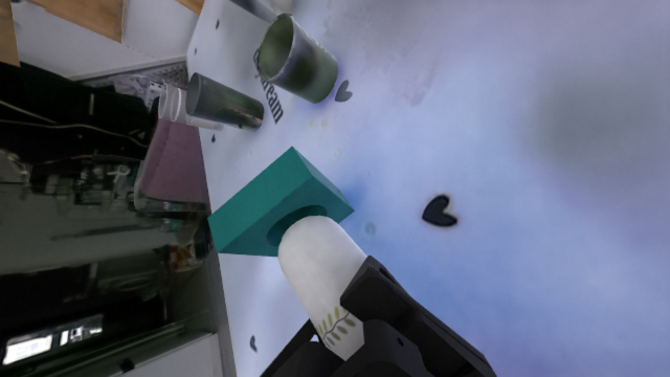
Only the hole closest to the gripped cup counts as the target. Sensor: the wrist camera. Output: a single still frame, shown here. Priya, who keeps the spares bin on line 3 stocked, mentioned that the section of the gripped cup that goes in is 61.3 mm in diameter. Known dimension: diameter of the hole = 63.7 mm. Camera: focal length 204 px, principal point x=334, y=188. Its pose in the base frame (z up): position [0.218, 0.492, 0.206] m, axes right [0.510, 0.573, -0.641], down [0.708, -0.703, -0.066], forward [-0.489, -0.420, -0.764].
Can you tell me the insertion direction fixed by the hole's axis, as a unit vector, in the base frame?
[-1.00, 0.00, 0.00]
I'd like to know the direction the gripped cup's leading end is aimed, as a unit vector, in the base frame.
[-0.99, -0.10, 0.08]
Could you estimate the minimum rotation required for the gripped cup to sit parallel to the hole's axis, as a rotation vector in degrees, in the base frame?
[0, -4, -6]
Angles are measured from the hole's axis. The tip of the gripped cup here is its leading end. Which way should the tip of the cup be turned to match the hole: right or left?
Right
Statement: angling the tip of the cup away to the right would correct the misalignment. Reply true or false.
true
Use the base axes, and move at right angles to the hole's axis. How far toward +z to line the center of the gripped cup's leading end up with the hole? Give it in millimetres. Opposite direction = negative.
-6.0
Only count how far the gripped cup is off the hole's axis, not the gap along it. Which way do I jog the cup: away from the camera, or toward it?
away
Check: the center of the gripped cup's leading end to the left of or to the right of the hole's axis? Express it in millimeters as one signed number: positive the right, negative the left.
-0.4
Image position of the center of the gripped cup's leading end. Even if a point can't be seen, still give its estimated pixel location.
x=300, y=230
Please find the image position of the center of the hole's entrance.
x=298, y=226
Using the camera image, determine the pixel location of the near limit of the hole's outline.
x=290, y=212
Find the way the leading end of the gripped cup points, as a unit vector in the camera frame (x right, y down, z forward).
[-0.61, -0.64, 0.47]
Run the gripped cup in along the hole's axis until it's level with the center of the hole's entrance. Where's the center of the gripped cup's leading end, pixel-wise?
x=296, y=223
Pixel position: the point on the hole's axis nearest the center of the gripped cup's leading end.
x=302, y=233
